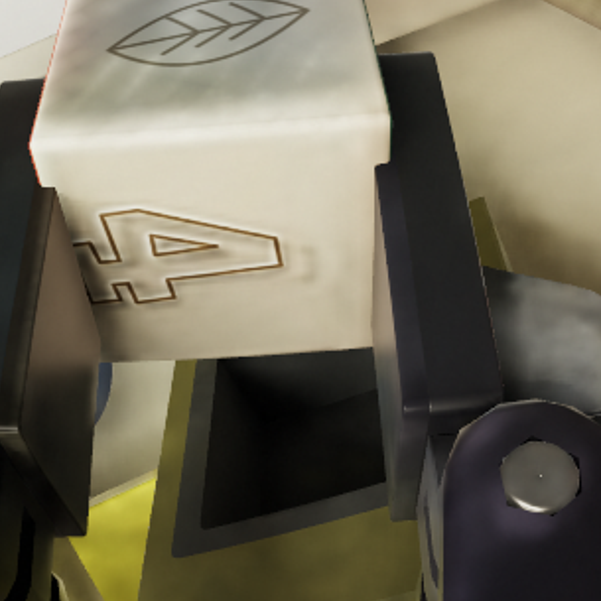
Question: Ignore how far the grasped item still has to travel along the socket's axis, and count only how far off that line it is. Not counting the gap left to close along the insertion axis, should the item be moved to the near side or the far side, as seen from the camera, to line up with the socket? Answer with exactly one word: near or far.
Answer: far

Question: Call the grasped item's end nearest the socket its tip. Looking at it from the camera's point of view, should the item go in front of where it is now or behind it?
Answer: behind

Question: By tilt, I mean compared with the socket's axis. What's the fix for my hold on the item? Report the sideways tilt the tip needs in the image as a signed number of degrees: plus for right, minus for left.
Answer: 16°

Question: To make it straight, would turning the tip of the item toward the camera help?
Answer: Yes

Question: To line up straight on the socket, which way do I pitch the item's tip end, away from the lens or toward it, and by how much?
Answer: Toward the lens, 18°

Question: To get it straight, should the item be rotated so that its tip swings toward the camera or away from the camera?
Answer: Toward the camera
